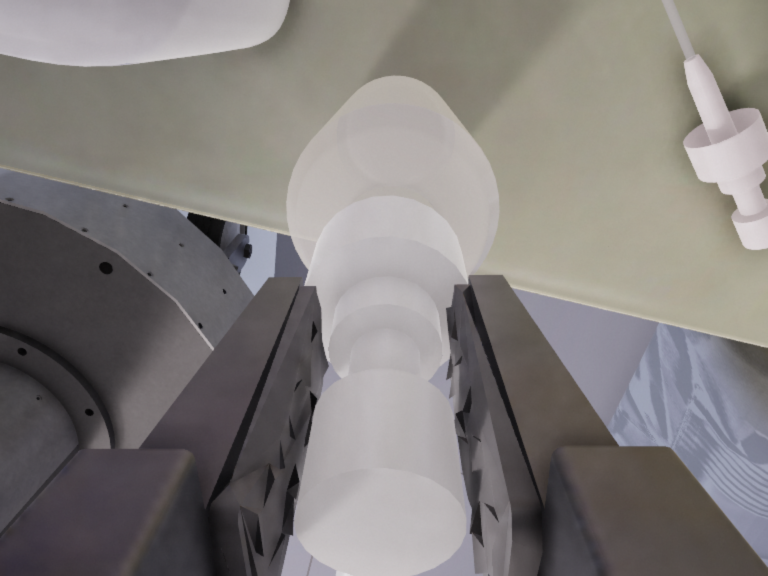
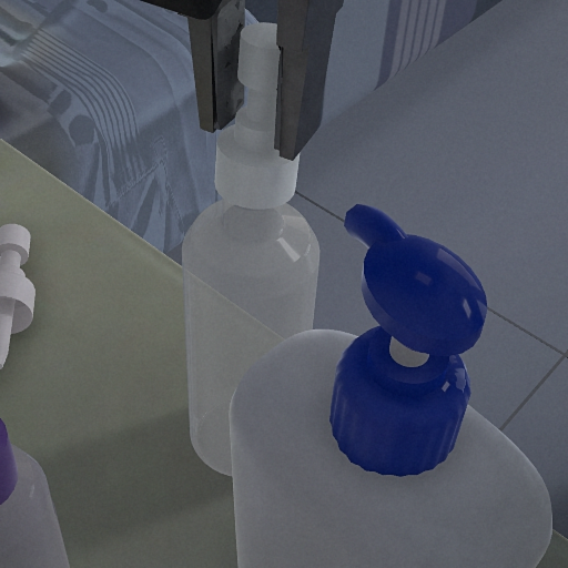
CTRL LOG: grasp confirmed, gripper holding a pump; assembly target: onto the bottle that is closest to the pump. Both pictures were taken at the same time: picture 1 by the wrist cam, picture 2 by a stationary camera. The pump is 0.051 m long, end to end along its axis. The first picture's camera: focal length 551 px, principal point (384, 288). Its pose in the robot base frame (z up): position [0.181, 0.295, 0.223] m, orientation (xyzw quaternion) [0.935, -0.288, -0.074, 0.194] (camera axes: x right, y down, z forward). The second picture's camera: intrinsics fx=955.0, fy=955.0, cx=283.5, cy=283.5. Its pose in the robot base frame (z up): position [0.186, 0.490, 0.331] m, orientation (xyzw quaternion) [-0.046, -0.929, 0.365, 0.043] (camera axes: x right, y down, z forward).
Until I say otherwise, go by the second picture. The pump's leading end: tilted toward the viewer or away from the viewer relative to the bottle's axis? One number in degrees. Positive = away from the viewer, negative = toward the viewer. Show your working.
If it were straight, the pump would be seen about 49° from end-on
It's seen about 57° from end-on
Its tail end leans 57 - 49 = 8° away from the viewer, so its leading end points toward the viewer
=> -8
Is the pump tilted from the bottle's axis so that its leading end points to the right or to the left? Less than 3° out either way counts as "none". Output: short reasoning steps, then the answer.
Leading end at (254, 186)
50 mm back along its center line: (273, 35)
If it were straight, that would be at (259, 46)
The difference has a component of 13.6 px to the right
At about 3.66 px/mm, that's 13.6 / 3.66 = 3.7 mm
Its tail end leans asin(3.7 / 50) = 4° that way, so its leading end points to the left
=> left
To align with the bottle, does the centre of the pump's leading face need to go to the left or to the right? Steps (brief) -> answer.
Leading end at (254, 186), bottle at (251, 221)
Gap along the axis ≈ 14.7 mm
Pushed straight on, it lands at (253, 221)
Its miss has a component of 1.9 px to the right
Scale that way ≈ 3.13 px/mm
Offset = 1.9 / 3.13 = 0.6 mm
=> left
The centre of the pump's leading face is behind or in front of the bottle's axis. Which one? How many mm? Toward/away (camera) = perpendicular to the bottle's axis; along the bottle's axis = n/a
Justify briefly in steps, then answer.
The second picture: leading end at (254, 186), bottle at (251, 221)
The first picture: leading end at (388, 264), bottle at (391, 233)
Let g be the gap along the axis, d the offset away from the second picture's camera, and s the offset to the right in the second picture
s ≈ 0.6 mm
In the second picture it looks 10.9 mm out along the axis: 0.73 g + 0.69 d = 10.9
In the first picture it looks 5.2 mm out along the axis: 0.31 g + 0.82 d + 0.47 s = 5.2
Solving: g = 14.4 mm, d = 0.5 mm
=> behind, 0.5 mm
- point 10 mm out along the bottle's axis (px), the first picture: (390, 251)
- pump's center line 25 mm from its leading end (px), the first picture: (383, 359)
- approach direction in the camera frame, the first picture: [0.03, -0.41, 0.91]
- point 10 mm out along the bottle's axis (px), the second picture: (252, 198)
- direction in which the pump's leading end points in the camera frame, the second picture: [-0.12, 0.77, 0.63]
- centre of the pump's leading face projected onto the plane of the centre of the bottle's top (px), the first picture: (389, 236)
